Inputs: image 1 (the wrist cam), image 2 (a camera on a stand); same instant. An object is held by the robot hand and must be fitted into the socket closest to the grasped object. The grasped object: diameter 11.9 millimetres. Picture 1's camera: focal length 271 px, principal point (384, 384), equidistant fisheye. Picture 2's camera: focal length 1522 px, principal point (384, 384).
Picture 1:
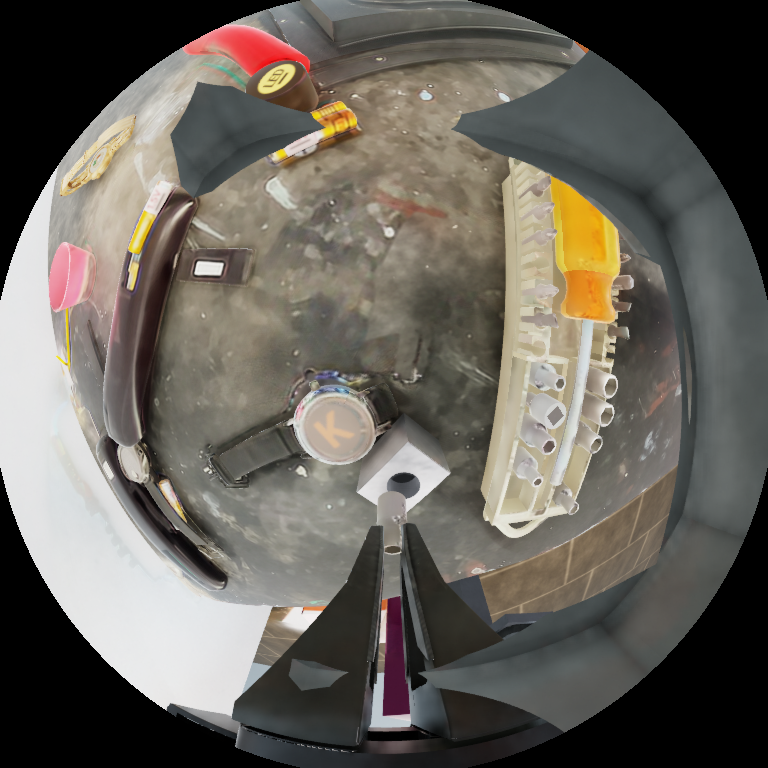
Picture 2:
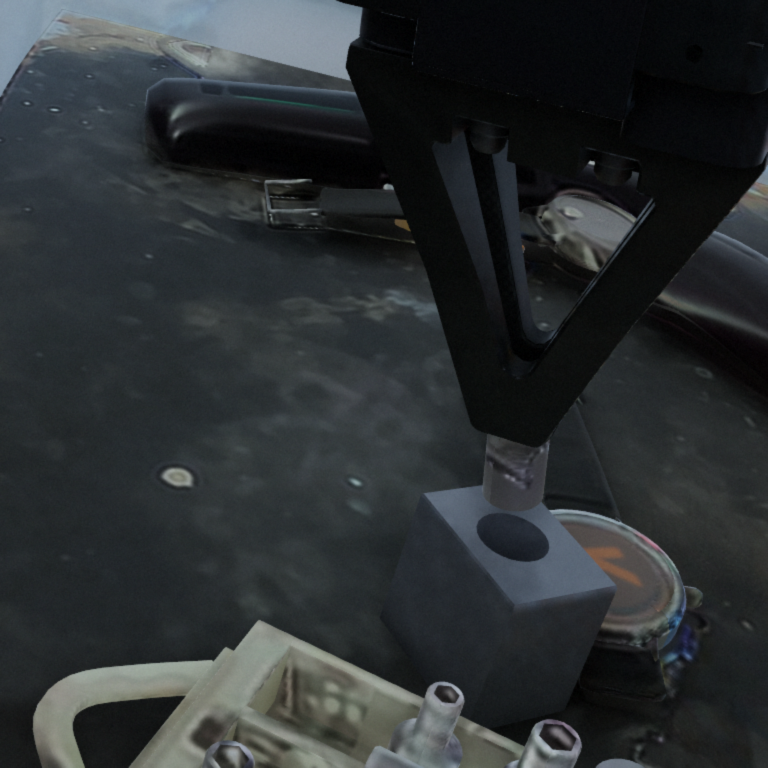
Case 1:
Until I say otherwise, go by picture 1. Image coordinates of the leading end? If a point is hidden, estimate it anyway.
(391, 499)
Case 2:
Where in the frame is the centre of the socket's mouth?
(403, 486)
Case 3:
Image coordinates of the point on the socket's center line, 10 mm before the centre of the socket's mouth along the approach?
(404, 500)
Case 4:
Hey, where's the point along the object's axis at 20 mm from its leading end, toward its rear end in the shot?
(392, 538)
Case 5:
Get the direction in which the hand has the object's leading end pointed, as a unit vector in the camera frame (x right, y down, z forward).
[0.01, -0.44, 0.90]
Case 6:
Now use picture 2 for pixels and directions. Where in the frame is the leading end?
(512, 495)
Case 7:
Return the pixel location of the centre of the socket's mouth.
(512, 536)
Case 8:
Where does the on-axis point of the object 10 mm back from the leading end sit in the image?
(516, 452)
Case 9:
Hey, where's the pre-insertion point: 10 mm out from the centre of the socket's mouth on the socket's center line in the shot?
(528, 496)
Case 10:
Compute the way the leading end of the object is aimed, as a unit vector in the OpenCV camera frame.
[-0.05, 0.88, 0.47]
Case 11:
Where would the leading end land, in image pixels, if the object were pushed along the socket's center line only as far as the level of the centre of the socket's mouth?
(504, 517)
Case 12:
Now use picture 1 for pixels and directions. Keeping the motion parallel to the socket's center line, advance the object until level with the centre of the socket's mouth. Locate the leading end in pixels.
(391, 492)
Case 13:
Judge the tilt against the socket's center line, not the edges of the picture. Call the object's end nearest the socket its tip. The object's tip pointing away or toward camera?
toward
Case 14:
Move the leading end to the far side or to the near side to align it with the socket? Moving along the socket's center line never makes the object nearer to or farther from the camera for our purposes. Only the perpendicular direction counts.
Near side
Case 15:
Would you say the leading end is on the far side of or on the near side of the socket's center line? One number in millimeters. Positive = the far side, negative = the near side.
+3.0
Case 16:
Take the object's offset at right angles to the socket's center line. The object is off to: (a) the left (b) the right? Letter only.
a
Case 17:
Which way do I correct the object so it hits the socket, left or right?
right
